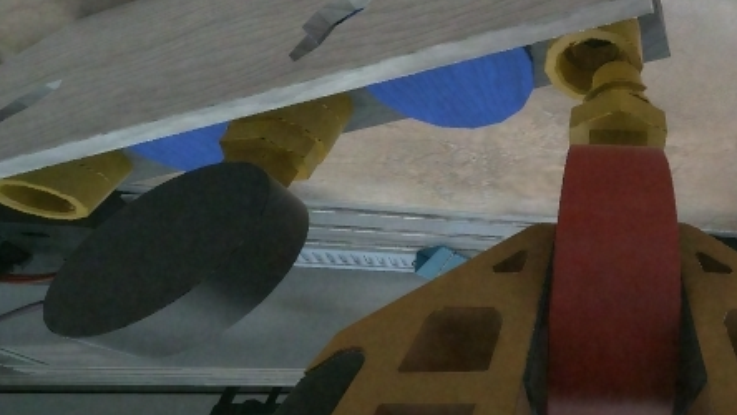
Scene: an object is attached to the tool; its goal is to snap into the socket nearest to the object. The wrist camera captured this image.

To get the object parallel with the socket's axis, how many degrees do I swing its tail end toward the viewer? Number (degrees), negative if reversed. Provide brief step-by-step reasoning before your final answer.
If it were straight, the object would be seen about 42° from end-on
It's seen about 38° from end-on
Its tail end leans 42 - 38 = 4° toward the viewer, so its leading end points away from the viewer
Answer: -4
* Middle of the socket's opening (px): (593, 68)
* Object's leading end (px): (617, 78)
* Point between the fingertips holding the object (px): (612, 232)
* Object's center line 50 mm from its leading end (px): (616, 223)

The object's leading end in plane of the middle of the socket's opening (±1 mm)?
Yes
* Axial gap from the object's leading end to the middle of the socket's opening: 0.8 mm
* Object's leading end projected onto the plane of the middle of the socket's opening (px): (617, 76)
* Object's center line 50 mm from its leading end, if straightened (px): (620, 230)
